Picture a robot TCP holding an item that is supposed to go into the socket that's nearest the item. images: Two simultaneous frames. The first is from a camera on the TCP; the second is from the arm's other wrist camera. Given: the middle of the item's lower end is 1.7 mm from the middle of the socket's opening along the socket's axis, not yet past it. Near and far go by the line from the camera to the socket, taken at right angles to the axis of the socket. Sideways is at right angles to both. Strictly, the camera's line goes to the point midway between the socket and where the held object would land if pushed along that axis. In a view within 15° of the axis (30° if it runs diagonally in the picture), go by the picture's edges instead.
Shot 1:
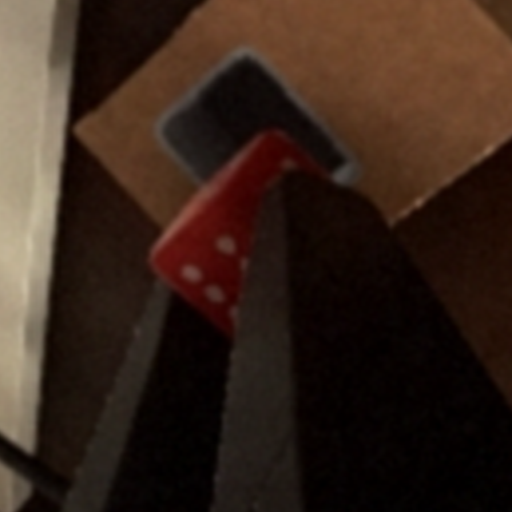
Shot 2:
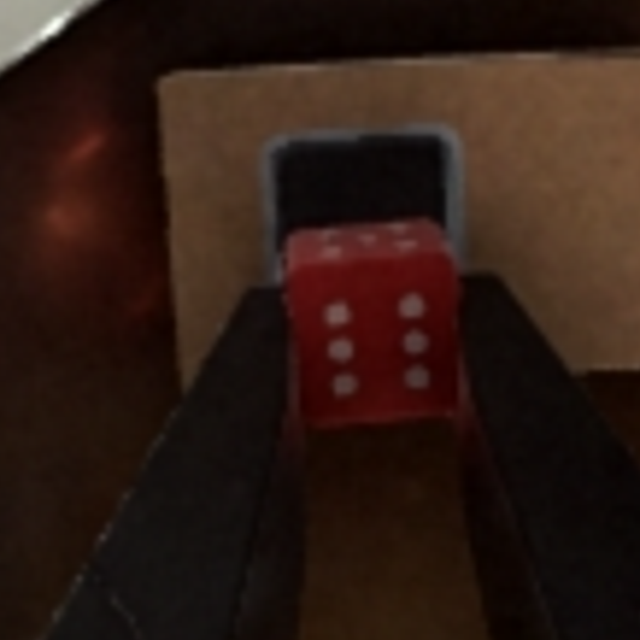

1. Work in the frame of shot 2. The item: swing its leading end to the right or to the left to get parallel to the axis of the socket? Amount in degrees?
0°
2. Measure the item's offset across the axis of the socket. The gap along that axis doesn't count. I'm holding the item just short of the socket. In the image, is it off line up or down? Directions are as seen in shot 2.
down
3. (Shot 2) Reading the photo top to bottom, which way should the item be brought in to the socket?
Toward the top
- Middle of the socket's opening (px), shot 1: (254, 150)
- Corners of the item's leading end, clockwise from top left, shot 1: (198, 188), (274, 118), (378, 211), (296, 275)
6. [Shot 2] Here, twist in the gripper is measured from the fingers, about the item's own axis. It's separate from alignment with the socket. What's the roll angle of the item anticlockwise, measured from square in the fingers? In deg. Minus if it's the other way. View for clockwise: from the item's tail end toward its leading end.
2
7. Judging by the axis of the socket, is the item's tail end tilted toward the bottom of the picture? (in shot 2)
Yes
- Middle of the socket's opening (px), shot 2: (365, 229)
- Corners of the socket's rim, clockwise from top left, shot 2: (268, 143), (452, 132), (459, 312), (280, 324)
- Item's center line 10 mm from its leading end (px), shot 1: (248, 256)
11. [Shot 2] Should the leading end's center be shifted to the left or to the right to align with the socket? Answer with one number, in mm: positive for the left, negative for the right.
0.2
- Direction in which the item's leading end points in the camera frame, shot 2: [-0.07, -0.27, 0.96]
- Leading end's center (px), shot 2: (368, 297)
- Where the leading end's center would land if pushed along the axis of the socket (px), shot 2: (367, 293)
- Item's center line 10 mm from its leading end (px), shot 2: (375, 331)
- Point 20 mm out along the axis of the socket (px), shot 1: (158, 249)
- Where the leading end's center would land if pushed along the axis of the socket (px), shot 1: (292, 192)
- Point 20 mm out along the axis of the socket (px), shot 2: (377, 269)
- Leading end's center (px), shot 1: (285, 200)
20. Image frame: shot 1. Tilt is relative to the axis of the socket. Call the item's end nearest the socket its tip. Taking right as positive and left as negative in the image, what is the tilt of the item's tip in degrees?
-5°
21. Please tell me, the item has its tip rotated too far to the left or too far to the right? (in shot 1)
Too far to the left.
